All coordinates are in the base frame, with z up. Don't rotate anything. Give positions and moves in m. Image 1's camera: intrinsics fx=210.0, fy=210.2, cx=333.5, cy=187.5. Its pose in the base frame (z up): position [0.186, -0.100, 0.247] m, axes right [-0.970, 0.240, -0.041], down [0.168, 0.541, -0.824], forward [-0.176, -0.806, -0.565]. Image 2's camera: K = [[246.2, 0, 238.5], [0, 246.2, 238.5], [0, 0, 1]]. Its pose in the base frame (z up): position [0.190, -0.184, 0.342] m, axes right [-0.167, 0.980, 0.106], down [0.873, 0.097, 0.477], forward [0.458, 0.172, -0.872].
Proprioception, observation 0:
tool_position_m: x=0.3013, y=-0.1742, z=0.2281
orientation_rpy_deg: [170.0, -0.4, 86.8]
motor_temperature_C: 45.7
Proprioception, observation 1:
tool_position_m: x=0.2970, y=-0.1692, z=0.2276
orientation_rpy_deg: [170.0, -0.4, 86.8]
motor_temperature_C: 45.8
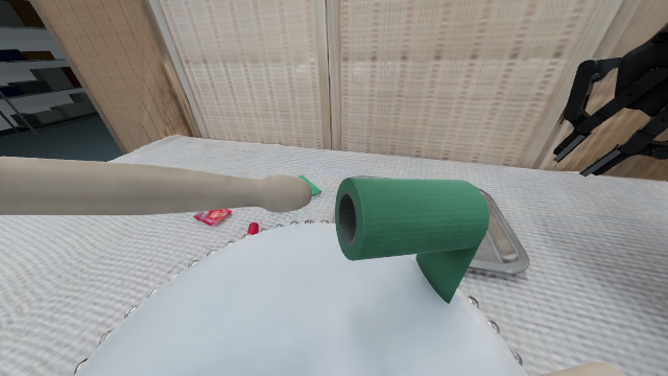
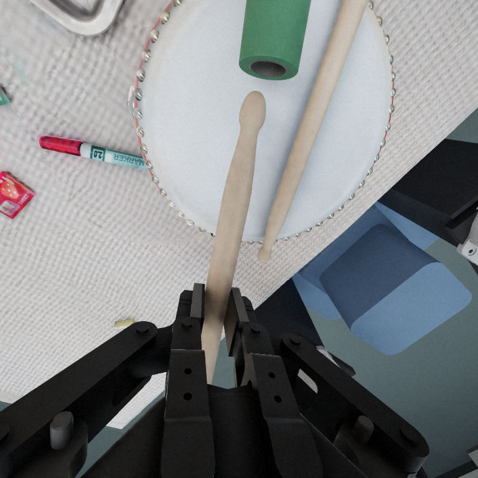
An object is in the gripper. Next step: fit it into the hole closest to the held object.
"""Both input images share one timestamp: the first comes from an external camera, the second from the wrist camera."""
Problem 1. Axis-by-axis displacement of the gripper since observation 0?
x=-0.0043, y=0.0050, z=-0.0005
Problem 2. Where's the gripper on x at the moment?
0.2970
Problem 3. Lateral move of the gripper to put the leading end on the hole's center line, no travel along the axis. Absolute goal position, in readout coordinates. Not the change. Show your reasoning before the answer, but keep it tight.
Now at x=0.2970, y=-0.1692, z=0.2276
Move by x=0.0015, y=0.0053, z=-0.0074
x: 0.2970 + 0.0015 = 0.2985
y: -0.1692 + 0.0053 = -0.1639
z: 0.2276 - 0.0074 = 0.2202
=> x=0.2985, y=-0.1639, z=0.2202
